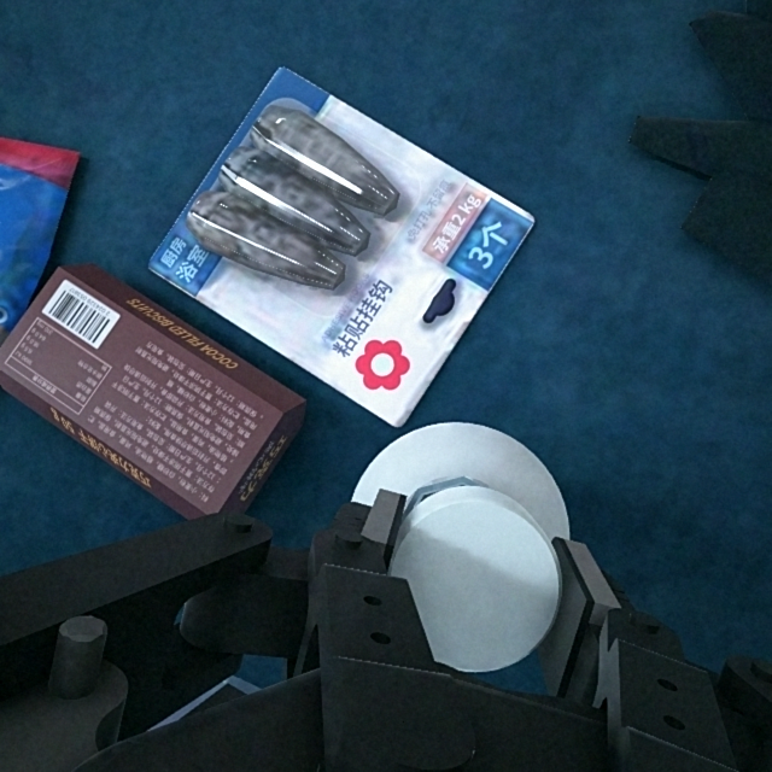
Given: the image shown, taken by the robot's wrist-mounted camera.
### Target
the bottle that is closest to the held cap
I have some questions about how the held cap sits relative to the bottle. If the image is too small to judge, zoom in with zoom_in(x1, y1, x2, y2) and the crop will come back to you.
zoom_in(330, 430, 630, 730)
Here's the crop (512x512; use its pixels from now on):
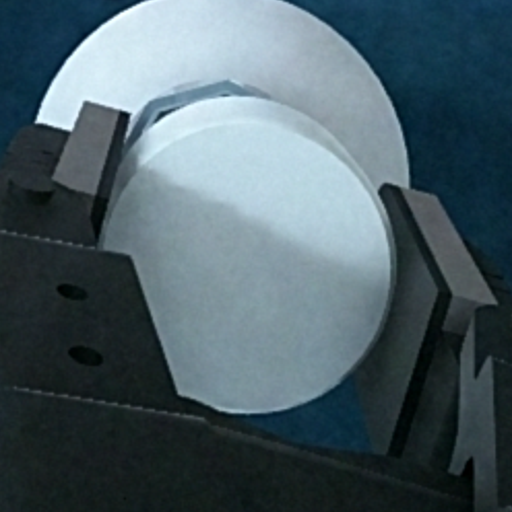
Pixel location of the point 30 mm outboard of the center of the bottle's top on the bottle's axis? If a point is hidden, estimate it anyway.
(217, 198)
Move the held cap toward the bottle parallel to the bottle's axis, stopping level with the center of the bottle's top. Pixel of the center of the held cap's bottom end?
(237, 227)
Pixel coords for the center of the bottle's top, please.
(216, 188)
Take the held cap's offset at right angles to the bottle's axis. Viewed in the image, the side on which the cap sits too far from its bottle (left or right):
Right
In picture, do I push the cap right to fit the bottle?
No
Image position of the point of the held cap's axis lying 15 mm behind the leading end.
(244, 259)
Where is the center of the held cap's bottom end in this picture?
(238, 230)
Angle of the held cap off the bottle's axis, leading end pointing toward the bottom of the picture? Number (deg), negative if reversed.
-9
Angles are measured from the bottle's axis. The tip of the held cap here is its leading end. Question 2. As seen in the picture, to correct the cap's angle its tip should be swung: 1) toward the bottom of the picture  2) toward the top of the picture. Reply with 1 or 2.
1
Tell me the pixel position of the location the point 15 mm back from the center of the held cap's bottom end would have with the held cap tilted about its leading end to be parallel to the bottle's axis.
(240, 239)
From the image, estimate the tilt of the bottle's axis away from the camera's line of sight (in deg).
2 degrees
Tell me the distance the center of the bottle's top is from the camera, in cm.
16.9 cm
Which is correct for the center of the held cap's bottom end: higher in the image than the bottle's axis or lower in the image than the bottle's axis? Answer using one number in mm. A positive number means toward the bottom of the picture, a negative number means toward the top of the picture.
+5.3
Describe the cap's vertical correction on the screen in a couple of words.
Move it up
